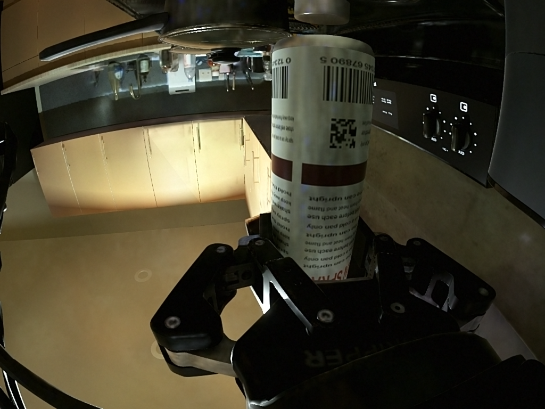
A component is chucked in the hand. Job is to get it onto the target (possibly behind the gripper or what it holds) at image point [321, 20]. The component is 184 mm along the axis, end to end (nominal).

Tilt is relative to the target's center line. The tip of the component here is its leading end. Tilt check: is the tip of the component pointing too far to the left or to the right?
left
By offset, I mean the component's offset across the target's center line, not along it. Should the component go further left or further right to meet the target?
left
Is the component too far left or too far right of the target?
right
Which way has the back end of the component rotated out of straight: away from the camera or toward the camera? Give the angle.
Toward the camera, 5°
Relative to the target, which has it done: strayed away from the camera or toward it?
away
